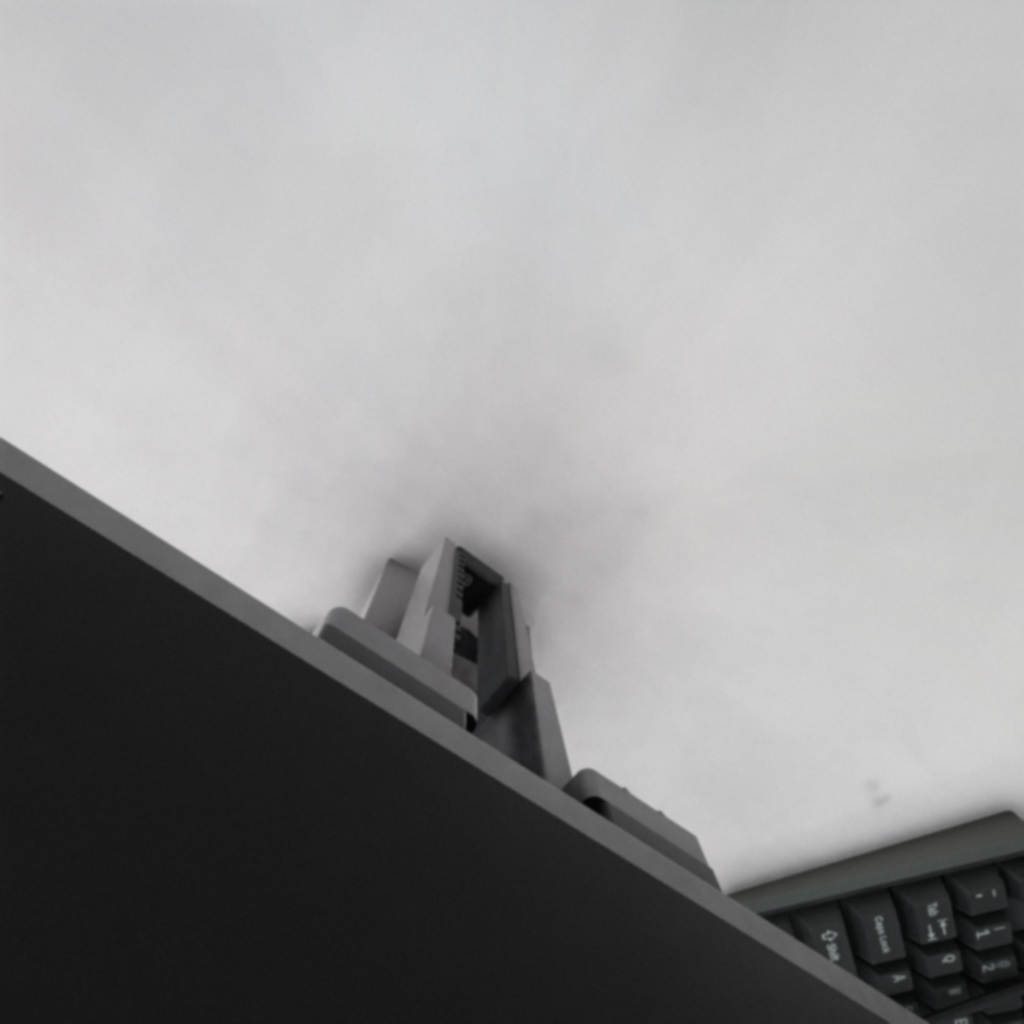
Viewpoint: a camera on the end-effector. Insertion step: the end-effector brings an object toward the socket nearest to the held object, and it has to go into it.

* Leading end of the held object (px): [445, 605]
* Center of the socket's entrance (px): [458, 639]
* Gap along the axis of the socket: 3.3 mm
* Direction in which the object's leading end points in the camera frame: [-0.63, 0.73, 0.28]
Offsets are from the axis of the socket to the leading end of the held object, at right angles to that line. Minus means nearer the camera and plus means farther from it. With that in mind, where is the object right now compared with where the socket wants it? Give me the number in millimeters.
+8.8 mm
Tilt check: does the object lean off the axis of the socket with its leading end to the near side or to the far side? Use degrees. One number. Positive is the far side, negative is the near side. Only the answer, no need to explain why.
+2
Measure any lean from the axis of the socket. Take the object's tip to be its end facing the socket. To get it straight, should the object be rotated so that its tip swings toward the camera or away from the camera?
Toward the camera
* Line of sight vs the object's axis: 63°
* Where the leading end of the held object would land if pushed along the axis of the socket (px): [441, 613]
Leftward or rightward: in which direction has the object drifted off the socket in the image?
Leftward
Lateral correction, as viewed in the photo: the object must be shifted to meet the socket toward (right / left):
Right
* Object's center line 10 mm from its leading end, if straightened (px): [461, 579]
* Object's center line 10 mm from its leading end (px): [465, 583]
